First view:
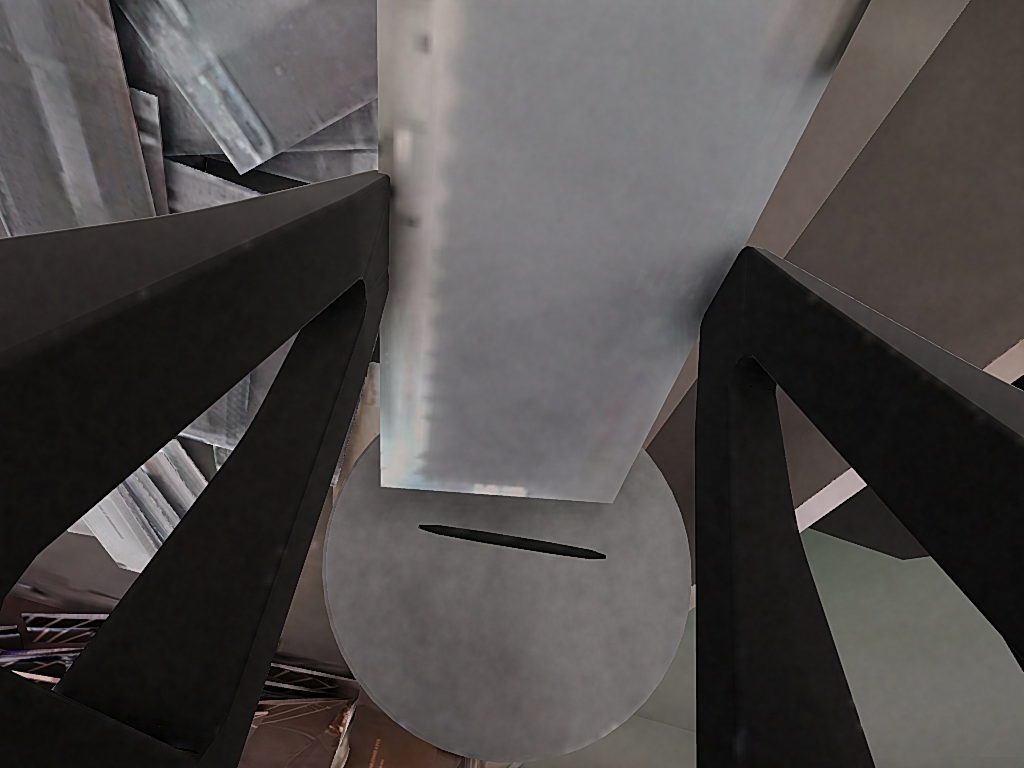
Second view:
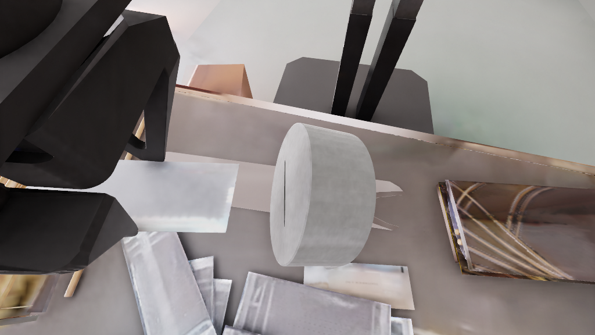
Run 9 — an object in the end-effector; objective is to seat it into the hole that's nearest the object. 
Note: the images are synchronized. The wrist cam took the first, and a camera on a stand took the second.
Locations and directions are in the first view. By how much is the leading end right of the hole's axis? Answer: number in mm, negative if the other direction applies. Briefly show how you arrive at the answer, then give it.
Leading end at (499, 494), hole at (512, 541)
Gap along the axis ≈ 33.6 mm
Pushed straight in, it lands at (488, 536)
Its miss has a component of 24.4 px left
Scale that way ≈ 3.89 px/mm
Offset = 24.4 / 3.89 = 6.3 mm
Answer: -6.3
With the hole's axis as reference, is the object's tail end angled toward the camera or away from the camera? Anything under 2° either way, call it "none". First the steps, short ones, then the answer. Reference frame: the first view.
If it were straight, the object would be seen about 19° from end-on
It's seen about 35° from end-on
Its tail end leans 35 - 19 = 16° away from the camera, so its leading end points toward the camera
Answer: Away
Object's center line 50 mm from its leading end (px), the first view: (549, 297)
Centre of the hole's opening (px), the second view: (284, 190)
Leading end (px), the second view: (233, 194)
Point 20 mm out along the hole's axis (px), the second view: (255, 187)
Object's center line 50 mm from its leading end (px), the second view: (151, 192)
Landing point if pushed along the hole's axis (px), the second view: (284, 199)
